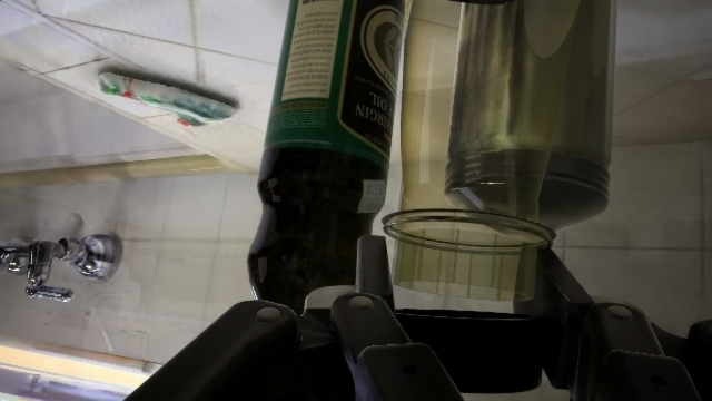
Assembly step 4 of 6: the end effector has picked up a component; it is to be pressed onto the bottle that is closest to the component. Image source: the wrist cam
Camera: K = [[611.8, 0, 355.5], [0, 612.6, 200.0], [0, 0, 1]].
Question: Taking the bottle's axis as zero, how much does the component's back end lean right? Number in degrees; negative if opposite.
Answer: 3
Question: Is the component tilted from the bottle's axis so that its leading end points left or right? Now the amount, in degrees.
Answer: left, 3°
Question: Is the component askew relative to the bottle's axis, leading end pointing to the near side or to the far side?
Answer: near side
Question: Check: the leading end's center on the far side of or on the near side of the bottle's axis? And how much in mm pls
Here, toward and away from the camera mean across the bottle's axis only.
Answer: Hard to tell from this view: somewhere between 7.0 mm to the near side and 4.0 mm to the far side. A closer look or another angle would help.
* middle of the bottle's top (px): (461, 291)
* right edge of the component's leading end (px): (544, 317)
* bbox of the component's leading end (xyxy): [377, 307, 544, 319]
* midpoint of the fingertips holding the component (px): (448, 268)
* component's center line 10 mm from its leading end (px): (458, 354)
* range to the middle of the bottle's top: 15.7 cm
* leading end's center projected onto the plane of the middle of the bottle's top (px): (460, 291)
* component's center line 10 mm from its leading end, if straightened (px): (455, 354)
